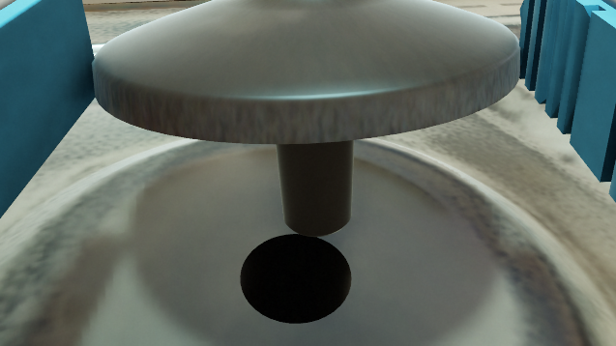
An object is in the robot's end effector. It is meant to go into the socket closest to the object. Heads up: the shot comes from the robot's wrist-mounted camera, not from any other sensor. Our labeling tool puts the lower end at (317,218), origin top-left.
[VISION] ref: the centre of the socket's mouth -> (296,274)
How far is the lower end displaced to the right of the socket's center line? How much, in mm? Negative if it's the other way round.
+3

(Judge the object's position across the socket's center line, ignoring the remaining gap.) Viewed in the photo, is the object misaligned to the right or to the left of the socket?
Right
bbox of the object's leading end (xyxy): [283, 199, 351, 239]

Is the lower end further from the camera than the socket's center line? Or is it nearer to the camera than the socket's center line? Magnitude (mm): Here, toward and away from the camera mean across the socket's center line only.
further, 12 mm

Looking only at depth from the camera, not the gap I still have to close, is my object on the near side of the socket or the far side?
It's on the far side.
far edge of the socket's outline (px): (300,234)
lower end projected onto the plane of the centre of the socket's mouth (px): (316,230)
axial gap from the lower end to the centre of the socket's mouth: 3 mm
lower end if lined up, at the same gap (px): (297,261)

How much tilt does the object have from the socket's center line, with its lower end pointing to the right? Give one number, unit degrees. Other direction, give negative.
+7

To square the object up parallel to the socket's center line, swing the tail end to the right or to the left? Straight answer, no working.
right

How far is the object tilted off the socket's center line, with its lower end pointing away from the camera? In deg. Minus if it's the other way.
-7

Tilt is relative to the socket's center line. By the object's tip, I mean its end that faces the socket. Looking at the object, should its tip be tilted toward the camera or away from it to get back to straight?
away
